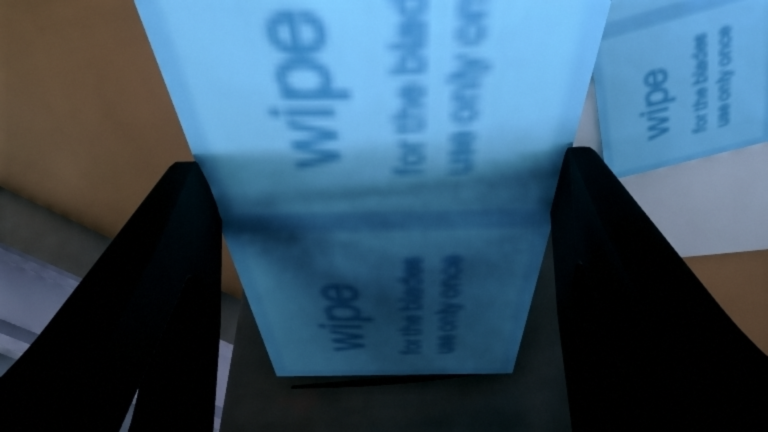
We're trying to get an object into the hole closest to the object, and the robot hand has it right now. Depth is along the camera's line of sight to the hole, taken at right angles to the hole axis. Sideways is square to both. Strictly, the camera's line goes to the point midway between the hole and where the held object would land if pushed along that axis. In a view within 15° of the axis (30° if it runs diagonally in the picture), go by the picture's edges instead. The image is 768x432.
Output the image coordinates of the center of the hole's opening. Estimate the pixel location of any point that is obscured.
(399, 380)
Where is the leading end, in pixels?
(393, 374)
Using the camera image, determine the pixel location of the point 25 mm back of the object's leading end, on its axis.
(390, 314)
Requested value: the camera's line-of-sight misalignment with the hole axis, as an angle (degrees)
26.1
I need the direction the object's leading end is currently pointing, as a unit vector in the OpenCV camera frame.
[0.04, 0.64, 0.77]
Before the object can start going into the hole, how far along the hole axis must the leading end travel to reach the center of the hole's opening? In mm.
7.6 mm
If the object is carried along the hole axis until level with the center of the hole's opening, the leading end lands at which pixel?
(400, 388)
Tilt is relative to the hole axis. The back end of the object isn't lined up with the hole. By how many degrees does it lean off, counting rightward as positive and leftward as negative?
+9.4°
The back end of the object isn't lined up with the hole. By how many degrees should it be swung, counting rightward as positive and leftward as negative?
-9.4°
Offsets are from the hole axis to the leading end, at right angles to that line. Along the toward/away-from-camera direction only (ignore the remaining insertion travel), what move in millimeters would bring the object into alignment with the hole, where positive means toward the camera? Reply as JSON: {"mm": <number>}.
{"mm": -1.9}
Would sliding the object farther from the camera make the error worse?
No
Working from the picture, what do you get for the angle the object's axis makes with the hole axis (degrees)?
9.8
